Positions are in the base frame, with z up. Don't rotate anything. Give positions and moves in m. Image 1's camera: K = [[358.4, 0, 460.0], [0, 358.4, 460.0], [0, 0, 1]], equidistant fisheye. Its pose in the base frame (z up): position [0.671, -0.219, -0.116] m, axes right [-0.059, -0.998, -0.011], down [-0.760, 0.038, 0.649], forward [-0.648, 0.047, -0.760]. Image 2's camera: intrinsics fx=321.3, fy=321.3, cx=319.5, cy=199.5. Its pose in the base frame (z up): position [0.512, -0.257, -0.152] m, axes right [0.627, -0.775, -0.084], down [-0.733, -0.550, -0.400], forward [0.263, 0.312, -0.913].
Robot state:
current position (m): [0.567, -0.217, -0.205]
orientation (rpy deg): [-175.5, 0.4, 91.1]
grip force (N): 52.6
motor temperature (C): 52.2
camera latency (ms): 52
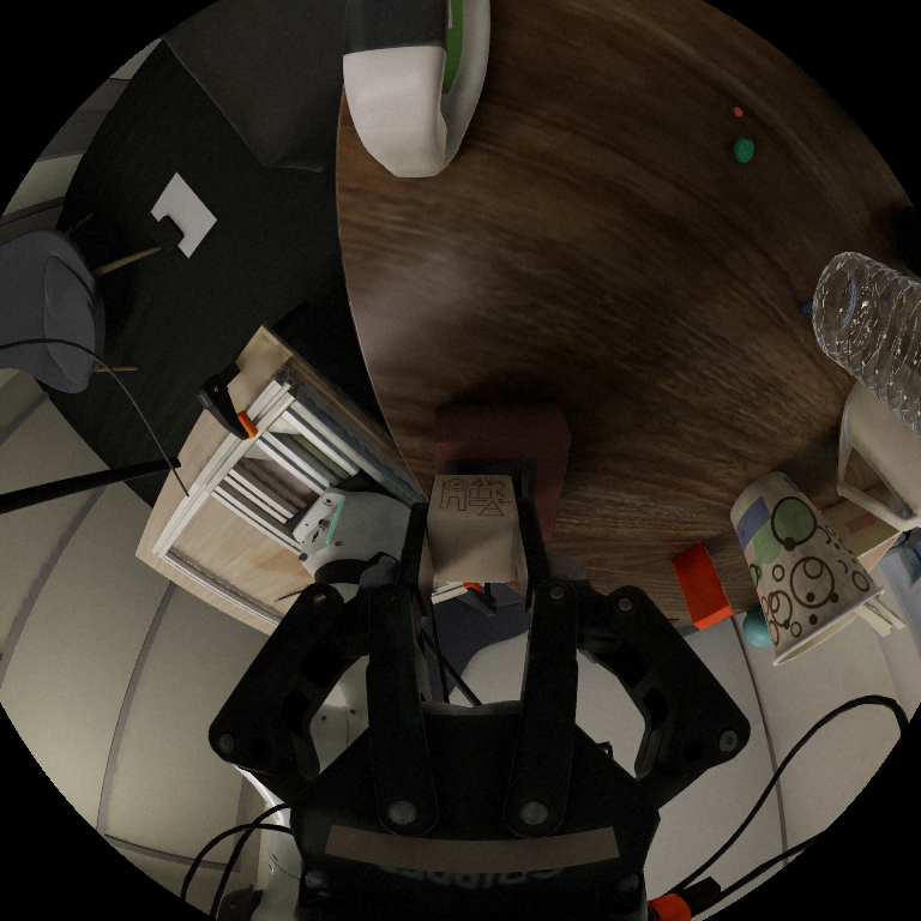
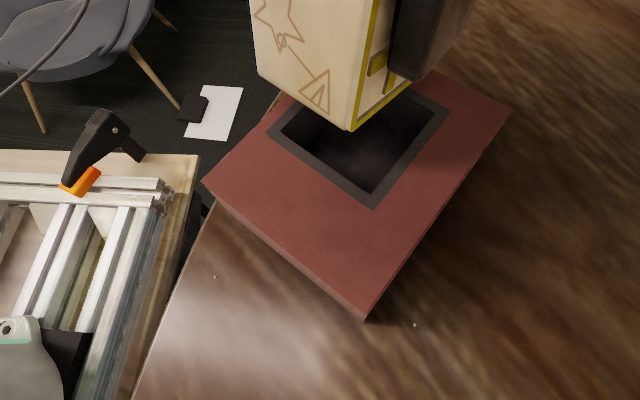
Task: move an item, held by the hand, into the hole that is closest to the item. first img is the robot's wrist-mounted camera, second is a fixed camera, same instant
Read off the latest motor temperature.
52.2 C
